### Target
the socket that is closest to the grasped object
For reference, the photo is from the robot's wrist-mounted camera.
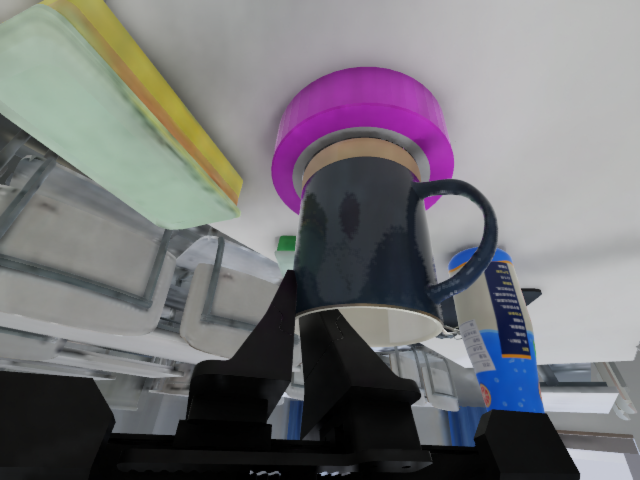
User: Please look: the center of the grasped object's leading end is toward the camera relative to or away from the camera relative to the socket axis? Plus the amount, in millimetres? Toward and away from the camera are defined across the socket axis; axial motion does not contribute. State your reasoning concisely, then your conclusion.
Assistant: Leading end at [359, 179], socket at [359, 183]
Gap along the axis ≈ 5.0 mm
Pushed straight in, it lands at [359, 174]
Its miss has a component of 8.9 px toward the camera
Scale that way ≈ 0.99 px/mm
Offset = 8.9 / 0.99 = 9.0 mm
Answer: Toward, 9.0 mm
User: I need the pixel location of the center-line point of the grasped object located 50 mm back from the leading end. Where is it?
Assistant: [361, 242]
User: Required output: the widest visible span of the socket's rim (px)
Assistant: 117 px
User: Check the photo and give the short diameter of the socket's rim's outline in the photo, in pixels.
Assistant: 80 px
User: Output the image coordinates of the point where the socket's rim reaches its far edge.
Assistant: [360, 217]
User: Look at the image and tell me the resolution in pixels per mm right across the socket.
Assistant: 1.4
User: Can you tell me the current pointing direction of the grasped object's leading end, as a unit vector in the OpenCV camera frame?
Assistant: [0.05, -0.86, 0.51]
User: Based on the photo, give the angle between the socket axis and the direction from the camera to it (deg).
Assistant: 48°
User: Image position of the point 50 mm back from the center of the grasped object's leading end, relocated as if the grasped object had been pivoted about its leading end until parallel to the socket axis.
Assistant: [361, 241]
